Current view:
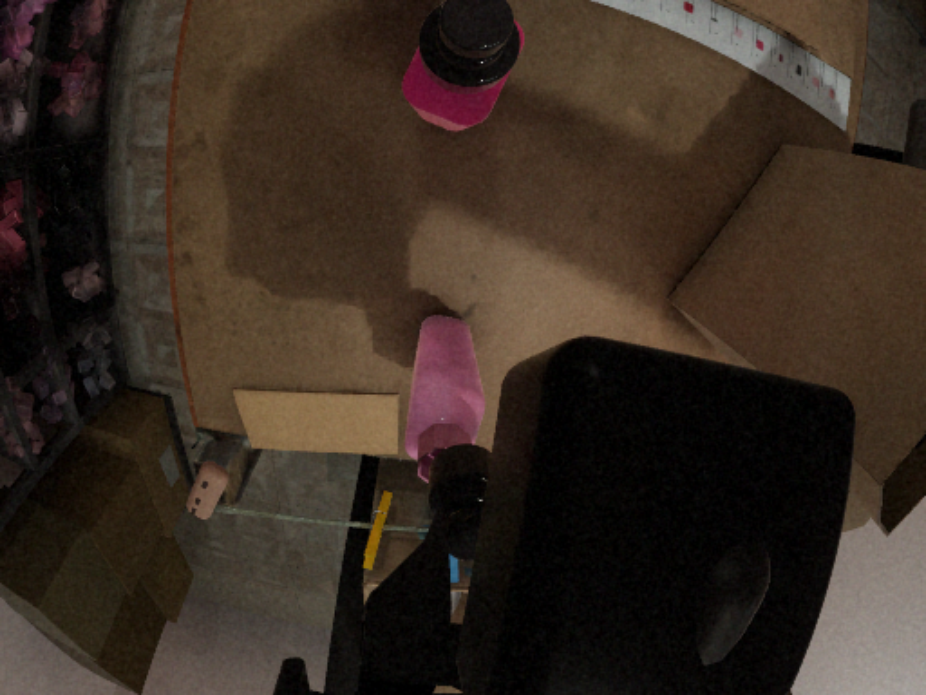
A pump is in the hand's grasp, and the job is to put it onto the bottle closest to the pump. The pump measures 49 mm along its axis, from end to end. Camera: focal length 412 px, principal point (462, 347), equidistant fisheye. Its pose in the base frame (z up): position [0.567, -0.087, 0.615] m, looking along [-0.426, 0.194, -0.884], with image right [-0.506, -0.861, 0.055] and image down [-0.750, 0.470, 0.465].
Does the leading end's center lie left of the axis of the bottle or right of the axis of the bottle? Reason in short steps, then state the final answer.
Leading end at (464, 473), bottle at (445, 468)
Gap along the axis ≈ 4.2 mm
Pushed straight on, it lands at (463, 467)
Its miss has a component of 19.0 px right
Scale that way ≈ 1.99 px/mm
Offset = 19.0 / 1.99 = 9.5 mm
Answer: right

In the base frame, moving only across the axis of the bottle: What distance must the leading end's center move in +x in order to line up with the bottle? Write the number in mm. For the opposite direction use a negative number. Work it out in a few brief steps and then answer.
Move right ≈ -9.5 mm, along [-0.48, -0.88, 0.00]
Move away from the camera ≈ 0.2 mm, along [-0.88, 0.48, 0.00]
x: -9.5 × -0.48 + 0.2 × -0.88 = 4.4 mm
Answer: +4.4

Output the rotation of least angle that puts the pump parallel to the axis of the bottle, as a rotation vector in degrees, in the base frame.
[-4, -6, 0]

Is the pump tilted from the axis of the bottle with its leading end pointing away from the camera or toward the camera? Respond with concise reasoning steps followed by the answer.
If it were straight, the pump would be seen about 45° from end-on
It's seen about 38° from end-on
Its rear end leans 45 - 38 = 7° toward the camera, so its leading end points away from the camera
Answer: away

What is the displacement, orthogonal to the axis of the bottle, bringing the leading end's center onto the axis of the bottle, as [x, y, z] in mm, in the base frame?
[4.5, 8.4, 0.0]

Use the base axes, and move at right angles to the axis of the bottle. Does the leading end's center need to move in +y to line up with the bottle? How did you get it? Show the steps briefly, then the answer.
Move right ≈ -9.5 mm, along [-0.48, -0.88, 0.00]
Move away from the camera ≈ 0.2 mm, along [-0.88, 0.48, 0.00]
y: -9.5 × -0.88 + 0.2 × 0.48 = 8.5 mm
Answer: yes
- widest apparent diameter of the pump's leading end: 71 px
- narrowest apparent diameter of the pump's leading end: 55 px
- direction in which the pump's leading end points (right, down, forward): [-0.06, -0.35, 0.94]
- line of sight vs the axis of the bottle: 44°
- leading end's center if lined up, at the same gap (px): (445, 474)
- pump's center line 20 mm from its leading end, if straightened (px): (466, 503)
